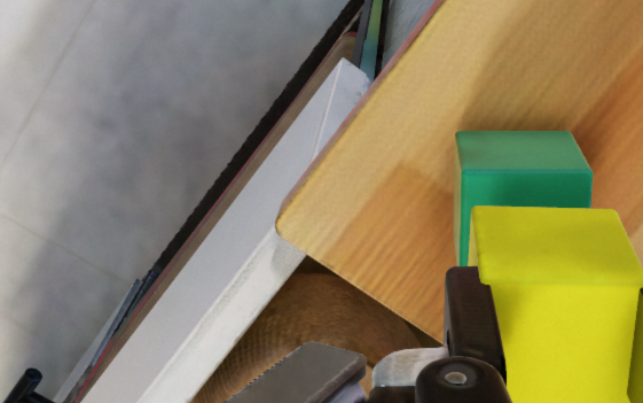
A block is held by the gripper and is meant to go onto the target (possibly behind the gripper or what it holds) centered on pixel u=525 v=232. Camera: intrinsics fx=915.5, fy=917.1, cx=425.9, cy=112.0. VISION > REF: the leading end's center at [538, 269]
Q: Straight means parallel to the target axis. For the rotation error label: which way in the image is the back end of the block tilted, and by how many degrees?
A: Left, 1.5°
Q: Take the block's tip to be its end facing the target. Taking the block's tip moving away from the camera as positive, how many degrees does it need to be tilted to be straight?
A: 3.1°
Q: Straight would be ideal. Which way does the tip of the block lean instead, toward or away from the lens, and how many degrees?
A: Toward the lens, 3.1°
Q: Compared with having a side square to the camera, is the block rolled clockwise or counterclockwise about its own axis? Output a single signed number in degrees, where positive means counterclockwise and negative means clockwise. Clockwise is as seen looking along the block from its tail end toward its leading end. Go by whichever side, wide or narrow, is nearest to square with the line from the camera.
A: -16.7
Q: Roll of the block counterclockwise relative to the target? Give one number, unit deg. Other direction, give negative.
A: -1.5
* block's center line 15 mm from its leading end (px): [548, 309]
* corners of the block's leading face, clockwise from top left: [471, 203], [616, 207], [601, 331], [463, 328]
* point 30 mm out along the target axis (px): [545, 297]
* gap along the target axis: 17.9 mm
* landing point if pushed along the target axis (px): [527, 232]
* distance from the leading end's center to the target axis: 0.4 mm
